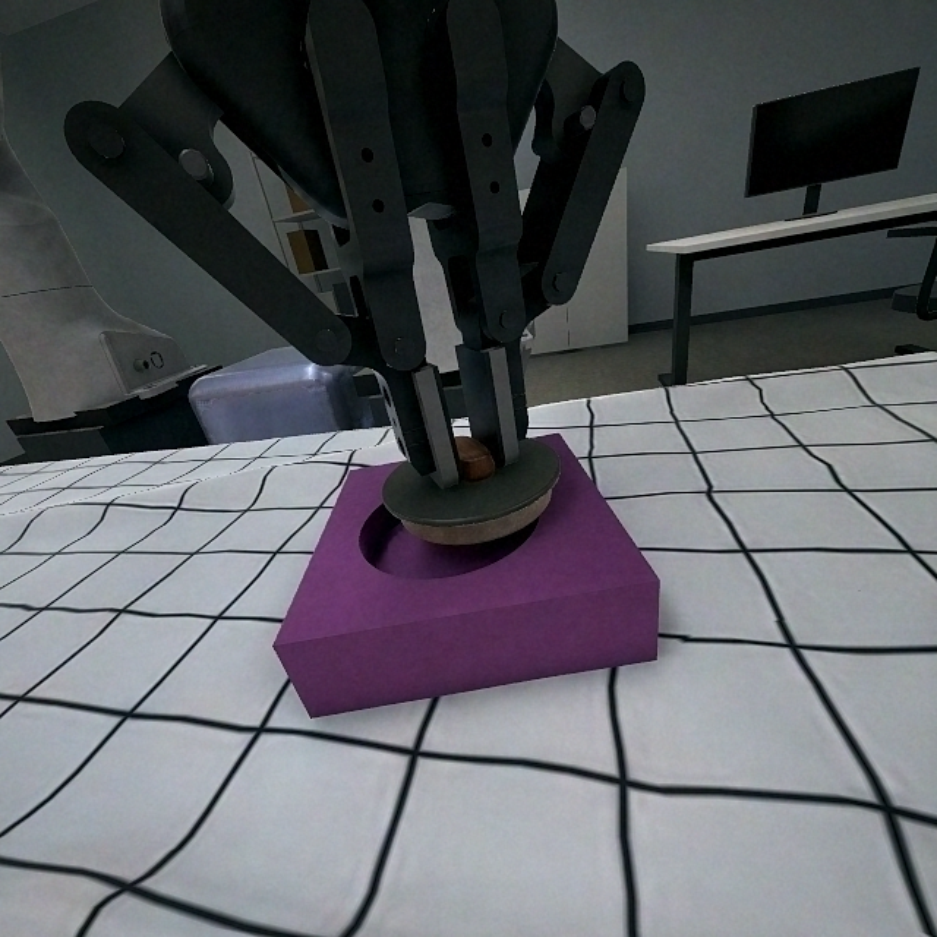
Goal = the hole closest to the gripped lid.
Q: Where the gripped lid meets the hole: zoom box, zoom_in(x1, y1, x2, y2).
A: zoom_in(210, 320, 640, 750)
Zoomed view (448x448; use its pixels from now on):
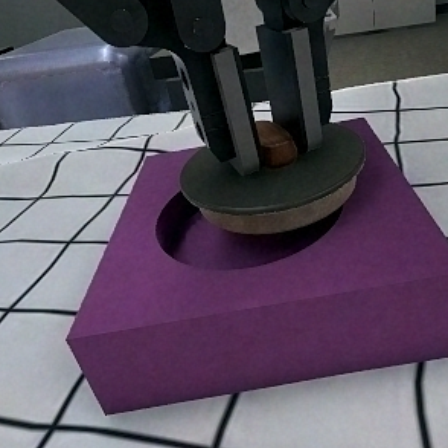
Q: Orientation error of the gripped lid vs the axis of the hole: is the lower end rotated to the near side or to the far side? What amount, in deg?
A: 0°
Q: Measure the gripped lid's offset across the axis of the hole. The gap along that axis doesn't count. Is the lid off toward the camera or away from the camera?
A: away from the camera
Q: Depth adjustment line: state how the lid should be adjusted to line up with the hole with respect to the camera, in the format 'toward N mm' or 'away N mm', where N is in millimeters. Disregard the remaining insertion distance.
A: toward 5.5 mm
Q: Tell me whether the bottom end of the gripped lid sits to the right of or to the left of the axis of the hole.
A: right
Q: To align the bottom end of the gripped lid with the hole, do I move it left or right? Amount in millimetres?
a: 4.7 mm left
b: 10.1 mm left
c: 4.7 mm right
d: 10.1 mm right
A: b
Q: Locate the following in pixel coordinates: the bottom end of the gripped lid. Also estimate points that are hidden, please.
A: (276, 187)
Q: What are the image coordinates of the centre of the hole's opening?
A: (249, 204)
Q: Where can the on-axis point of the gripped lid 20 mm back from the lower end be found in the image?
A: (265, 133)
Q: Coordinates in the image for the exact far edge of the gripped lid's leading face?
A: (267, 154)
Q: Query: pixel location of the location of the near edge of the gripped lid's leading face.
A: (288, 232)
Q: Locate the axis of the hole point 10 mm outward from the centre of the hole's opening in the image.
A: (243, 178)
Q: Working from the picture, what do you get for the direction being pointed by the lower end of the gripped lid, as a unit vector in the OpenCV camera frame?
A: [0.18, 0.88, 0.43]
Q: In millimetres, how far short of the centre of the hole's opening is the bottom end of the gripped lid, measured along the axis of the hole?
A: 1.1 mm
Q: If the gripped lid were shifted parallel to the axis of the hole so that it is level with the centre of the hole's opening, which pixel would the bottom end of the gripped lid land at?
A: (277, 190)
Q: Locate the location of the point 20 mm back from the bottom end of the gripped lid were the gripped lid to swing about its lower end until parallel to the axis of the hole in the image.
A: (266, 133)
